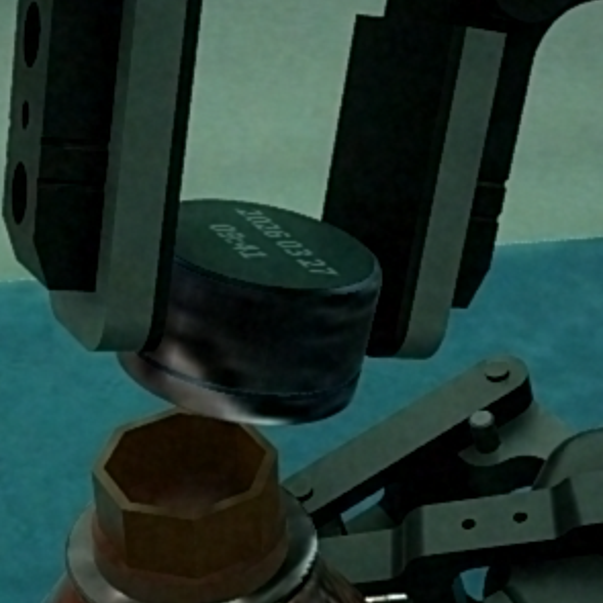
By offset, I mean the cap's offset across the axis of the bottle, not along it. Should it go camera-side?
No.

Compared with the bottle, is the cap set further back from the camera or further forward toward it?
Further forward

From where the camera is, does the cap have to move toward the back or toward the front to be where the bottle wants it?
back

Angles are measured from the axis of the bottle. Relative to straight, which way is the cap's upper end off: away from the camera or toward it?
Its upper end is off away from the camera.

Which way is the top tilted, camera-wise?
Away from the camera.

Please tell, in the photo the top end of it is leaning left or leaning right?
right

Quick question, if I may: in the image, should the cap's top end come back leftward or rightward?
It should come back 12° leftward.

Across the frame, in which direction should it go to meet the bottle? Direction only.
left

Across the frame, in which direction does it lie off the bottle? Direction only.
right
